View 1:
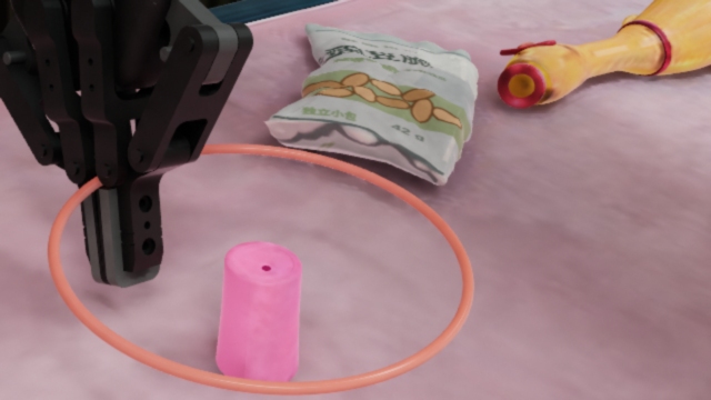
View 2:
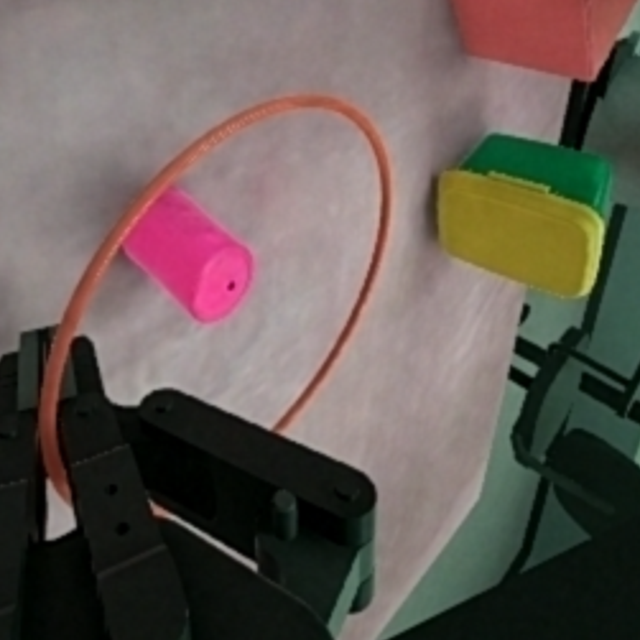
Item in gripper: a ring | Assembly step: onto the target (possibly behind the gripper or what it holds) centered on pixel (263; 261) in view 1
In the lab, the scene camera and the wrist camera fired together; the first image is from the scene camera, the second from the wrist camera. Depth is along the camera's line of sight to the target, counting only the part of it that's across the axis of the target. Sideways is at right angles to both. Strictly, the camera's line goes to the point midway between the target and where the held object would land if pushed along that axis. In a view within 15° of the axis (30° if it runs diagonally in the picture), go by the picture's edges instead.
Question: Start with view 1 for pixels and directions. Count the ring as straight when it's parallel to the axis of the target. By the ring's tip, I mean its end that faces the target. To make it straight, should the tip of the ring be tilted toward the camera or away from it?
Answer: The tip should be tilted 3° toward the camera.
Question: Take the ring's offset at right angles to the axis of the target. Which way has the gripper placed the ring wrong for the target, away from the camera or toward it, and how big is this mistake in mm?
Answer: Toward the camera, 8.1 mm.
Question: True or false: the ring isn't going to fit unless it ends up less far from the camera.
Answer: False
